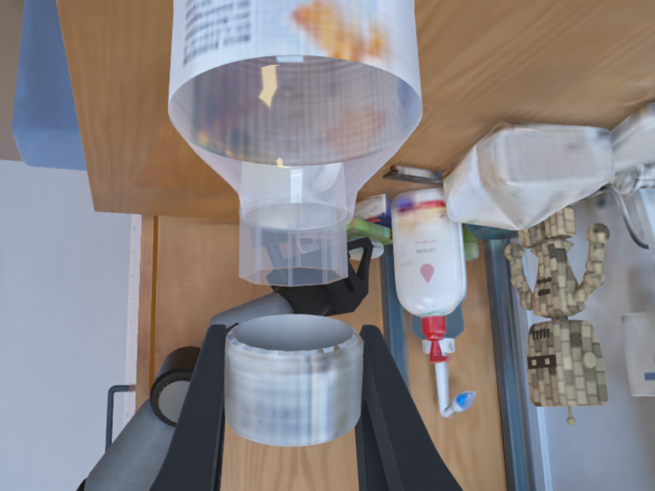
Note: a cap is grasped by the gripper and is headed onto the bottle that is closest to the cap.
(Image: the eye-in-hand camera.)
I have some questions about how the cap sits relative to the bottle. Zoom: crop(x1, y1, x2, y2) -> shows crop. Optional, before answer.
crop(130, 130, 430, 430)
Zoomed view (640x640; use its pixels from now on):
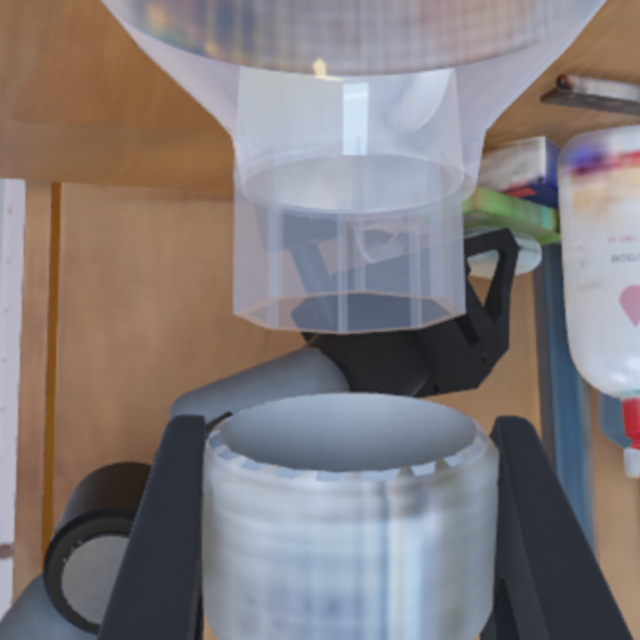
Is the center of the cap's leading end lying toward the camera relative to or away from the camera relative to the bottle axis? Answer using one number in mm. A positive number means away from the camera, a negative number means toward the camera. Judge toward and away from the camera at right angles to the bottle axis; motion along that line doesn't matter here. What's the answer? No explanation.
-6
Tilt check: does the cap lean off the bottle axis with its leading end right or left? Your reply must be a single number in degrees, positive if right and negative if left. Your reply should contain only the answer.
1
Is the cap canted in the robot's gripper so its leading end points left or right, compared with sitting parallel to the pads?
left
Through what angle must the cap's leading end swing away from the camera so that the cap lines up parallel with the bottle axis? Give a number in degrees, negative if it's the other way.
24
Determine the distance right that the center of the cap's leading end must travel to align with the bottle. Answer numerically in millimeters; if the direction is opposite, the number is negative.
0
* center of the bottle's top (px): [350, 313]
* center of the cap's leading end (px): [348, 428]
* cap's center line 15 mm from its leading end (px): [348, 574]
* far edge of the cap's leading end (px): [349, 390]
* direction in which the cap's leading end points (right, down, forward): [0.01, -0.99, -0.17]
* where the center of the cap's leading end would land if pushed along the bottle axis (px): [347, 302]
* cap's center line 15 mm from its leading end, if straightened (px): [351, 587]
